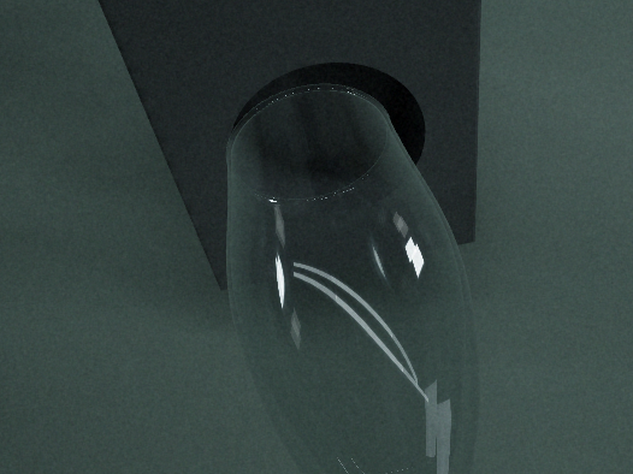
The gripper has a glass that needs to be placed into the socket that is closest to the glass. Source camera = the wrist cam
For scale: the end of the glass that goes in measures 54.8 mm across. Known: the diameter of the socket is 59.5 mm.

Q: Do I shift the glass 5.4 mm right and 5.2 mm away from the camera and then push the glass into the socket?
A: No. Swing the glass's rear end 3° left and 8° toward the camera, pivoting on its leading end. Then make that move, and push it straight in.
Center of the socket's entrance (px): (328, 147)
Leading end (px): (310, 147)
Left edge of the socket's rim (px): (232, 165)
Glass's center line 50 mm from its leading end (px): (347, 293)
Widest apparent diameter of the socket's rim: 197 px
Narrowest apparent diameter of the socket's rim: 152 px
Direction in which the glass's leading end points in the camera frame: [-0.20, -0.76, 0.61]
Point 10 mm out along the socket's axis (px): (333, 169)
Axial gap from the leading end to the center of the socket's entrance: 4.4 mm
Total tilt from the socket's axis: 9°
